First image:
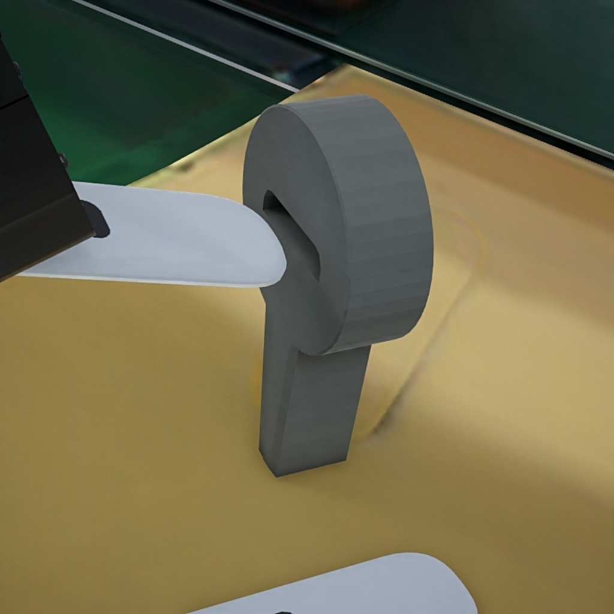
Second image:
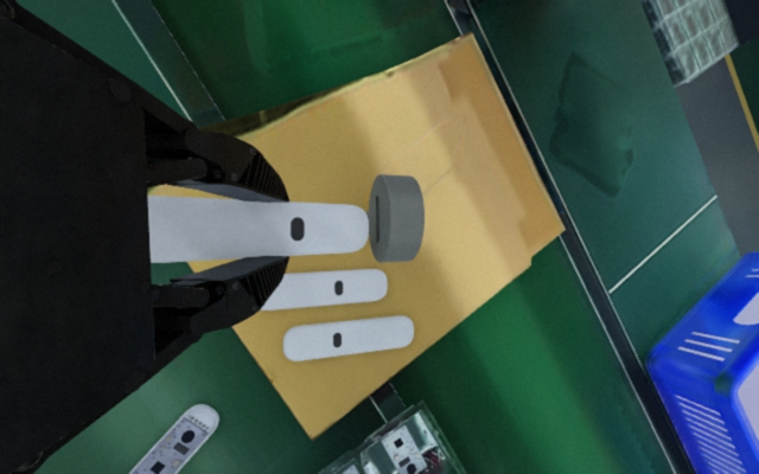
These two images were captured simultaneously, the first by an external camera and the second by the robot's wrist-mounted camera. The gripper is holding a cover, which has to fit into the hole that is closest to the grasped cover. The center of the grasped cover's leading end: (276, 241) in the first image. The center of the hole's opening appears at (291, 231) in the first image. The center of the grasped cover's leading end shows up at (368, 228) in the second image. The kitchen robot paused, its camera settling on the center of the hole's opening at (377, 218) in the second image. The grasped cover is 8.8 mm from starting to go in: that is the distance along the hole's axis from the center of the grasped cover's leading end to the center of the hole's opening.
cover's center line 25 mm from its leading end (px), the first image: (199, 236)
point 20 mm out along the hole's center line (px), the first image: (228, 242)
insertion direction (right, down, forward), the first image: [0.90, -0.17, 0.40]
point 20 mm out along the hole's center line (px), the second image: (354, 218)
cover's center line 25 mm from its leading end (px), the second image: (340, 228)
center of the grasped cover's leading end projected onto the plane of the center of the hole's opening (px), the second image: (378, 228)
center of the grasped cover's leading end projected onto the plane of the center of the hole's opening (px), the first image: (304, 237)
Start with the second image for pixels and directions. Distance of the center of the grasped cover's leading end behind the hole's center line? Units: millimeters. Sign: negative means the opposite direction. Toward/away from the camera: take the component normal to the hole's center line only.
-3.9
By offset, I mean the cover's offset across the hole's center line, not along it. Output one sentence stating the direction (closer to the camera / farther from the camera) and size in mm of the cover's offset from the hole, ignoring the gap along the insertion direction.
The cover is 3.9 mm closer to the camera.
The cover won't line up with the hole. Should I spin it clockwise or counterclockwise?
Spin it 6° counterclockwise.
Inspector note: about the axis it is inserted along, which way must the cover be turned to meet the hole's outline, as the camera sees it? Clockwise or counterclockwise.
counterclockwise
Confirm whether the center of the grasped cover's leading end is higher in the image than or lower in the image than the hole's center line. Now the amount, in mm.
8.2 mm lower
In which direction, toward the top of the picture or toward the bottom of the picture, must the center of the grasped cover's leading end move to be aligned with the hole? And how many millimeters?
8.2 mm up
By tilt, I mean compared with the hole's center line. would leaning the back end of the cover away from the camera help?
yes
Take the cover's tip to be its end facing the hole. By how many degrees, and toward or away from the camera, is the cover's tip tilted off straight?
15 degrees, away from the camera.
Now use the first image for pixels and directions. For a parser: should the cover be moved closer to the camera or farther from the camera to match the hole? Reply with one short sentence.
It should be moved farther from the camera.
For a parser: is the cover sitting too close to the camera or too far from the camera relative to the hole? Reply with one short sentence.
It is too close to the camera.
